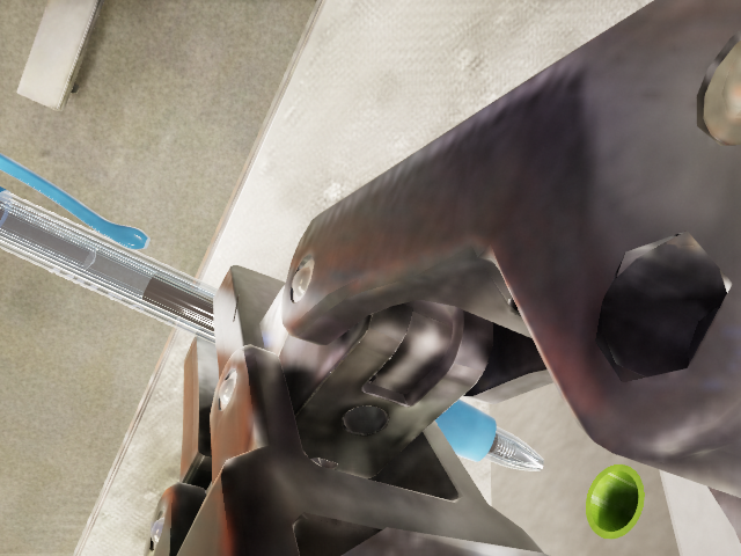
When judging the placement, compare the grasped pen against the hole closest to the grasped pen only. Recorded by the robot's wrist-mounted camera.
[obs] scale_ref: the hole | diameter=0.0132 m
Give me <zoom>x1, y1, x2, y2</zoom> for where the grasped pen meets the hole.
<zoom>400, 246, 710, 556</zoom>
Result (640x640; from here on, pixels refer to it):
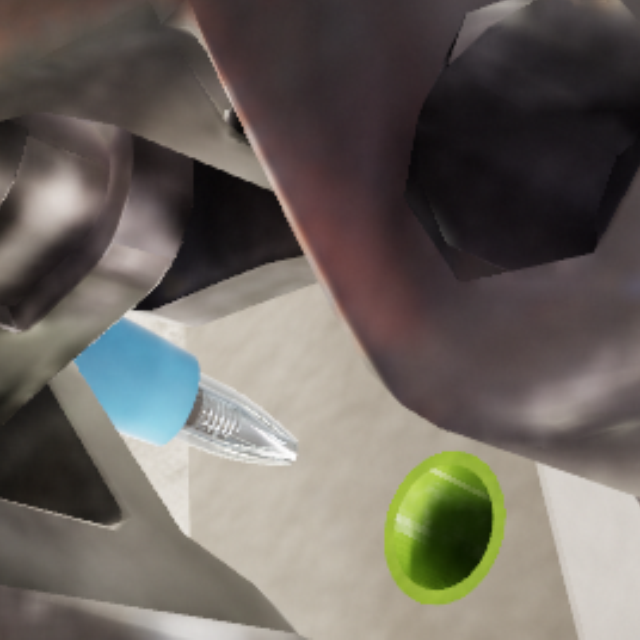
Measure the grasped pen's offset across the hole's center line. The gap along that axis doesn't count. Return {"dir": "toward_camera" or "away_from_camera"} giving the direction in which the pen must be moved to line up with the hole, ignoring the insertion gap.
{"dir": "away_from_camera"}
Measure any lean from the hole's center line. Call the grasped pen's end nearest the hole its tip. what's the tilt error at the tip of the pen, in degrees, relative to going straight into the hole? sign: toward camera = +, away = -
+9°
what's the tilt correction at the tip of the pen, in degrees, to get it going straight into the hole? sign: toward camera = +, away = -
-9°
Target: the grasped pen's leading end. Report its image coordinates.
(290, 452)
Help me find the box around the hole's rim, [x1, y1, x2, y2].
[394, 464, 493, 590]
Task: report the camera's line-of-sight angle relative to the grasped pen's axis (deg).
61
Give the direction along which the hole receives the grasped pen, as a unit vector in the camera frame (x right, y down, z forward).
[0.84, 0.46, 0.29]
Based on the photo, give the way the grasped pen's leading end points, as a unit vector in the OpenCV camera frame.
[0.89, 0.43, 0.15]
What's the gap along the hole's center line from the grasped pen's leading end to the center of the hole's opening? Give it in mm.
22 mm
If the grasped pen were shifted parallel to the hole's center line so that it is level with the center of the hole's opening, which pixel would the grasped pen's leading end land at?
(453, 531)
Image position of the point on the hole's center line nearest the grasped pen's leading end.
(280, 447)
